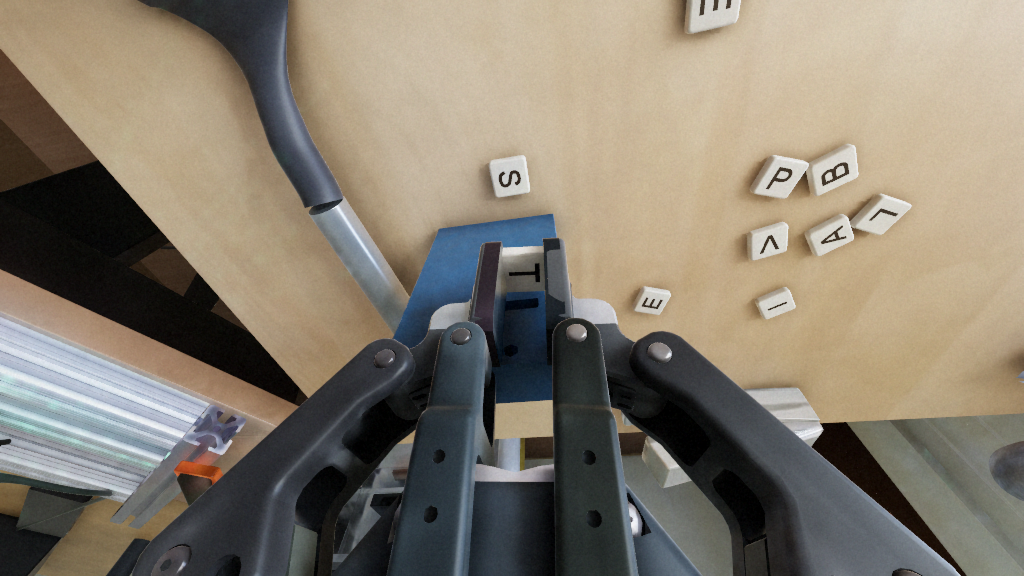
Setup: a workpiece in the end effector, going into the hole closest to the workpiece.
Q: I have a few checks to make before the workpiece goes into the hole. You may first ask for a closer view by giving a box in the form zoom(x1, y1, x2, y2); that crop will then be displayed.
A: zoom(440, 230, 570, 360)
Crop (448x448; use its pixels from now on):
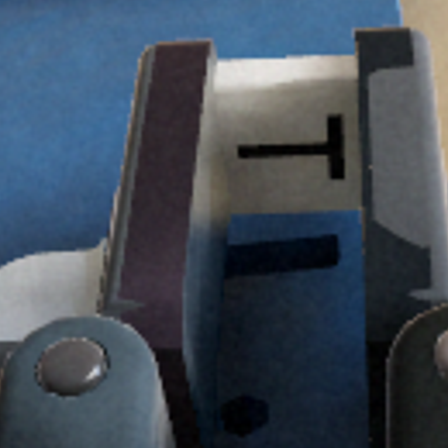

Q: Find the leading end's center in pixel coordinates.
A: [295, 203]

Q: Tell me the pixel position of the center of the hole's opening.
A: [249, 259]

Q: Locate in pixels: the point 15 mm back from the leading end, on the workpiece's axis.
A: [287, 98]

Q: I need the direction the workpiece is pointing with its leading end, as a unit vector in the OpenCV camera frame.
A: [0.08, 0.73, 0.68]

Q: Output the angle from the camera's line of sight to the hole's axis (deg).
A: 50 degrees

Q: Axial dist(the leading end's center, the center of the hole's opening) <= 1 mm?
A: No

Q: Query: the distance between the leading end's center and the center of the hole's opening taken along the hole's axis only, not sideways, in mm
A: 4.5 mm

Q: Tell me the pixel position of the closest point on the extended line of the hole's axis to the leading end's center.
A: [243, 228]

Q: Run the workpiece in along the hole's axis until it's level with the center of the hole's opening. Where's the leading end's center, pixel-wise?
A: [300, 233]

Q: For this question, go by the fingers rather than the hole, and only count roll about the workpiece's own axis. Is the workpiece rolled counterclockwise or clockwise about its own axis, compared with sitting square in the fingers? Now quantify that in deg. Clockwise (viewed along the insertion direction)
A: 0 degrees

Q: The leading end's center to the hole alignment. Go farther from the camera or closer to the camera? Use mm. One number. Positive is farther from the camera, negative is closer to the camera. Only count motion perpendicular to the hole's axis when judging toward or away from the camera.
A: -2.8

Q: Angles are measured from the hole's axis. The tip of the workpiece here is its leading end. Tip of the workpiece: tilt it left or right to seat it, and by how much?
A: Right by 4°

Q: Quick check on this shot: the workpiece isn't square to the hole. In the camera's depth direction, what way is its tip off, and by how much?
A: Away from the camera, 6°

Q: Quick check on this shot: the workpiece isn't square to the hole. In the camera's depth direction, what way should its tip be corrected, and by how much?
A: Toward the camera, 6°

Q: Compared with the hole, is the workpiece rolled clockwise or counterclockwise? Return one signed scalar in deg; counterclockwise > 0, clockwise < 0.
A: -1

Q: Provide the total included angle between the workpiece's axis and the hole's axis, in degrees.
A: 7 degrees
